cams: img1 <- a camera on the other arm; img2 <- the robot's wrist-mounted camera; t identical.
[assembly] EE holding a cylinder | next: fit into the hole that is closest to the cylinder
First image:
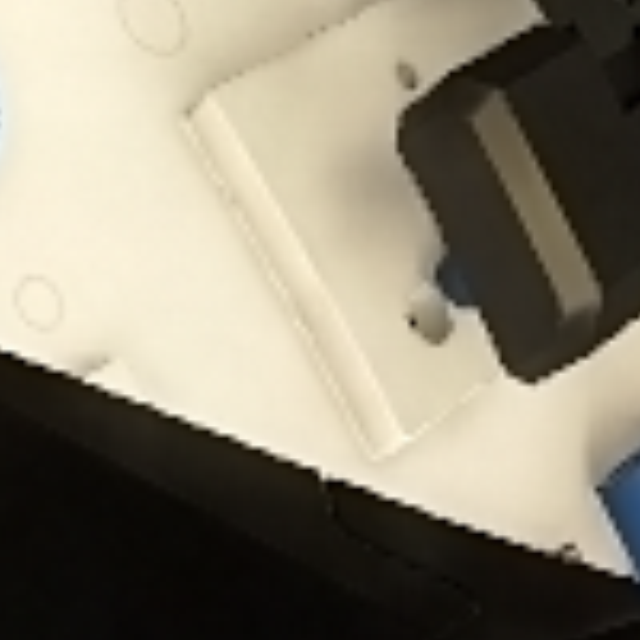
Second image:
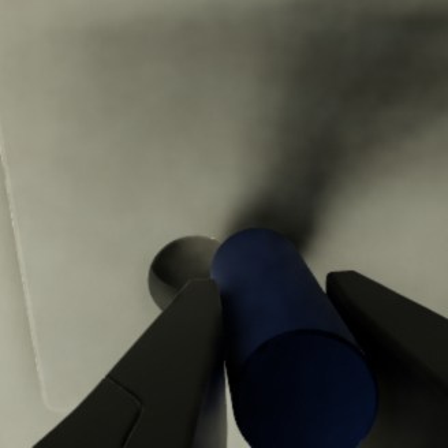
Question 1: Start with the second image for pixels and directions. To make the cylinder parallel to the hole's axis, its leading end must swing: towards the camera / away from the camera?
towards
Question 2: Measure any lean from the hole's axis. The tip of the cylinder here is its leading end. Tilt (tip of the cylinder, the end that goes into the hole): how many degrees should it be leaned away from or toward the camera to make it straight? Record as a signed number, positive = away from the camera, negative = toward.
-8°
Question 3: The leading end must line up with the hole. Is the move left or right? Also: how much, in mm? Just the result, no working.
11 mm left
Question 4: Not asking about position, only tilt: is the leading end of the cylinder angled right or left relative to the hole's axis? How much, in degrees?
1° right
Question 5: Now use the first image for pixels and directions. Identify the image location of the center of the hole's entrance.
x=429, y=313
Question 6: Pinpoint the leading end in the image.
x=458, y=283
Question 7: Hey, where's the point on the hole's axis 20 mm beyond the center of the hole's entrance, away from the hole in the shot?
x=476, y=279
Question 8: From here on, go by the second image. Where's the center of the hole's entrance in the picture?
x=194, y=279
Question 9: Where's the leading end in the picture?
x=256, y=272
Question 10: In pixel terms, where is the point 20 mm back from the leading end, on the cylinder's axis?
x=271, y=311
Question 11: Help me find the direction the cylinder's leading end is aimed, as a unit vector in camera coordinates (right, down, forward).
[-0.02, -0.13, 0.99]
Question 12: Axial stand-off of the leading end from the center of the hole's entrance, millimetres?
5 mm
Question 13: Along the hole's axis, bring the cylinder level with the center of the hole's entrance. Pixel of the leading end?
x=252, y=261
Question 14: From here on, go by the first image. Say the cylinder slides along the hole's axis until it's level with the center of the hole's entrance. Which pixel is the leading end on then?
x=447, y=291
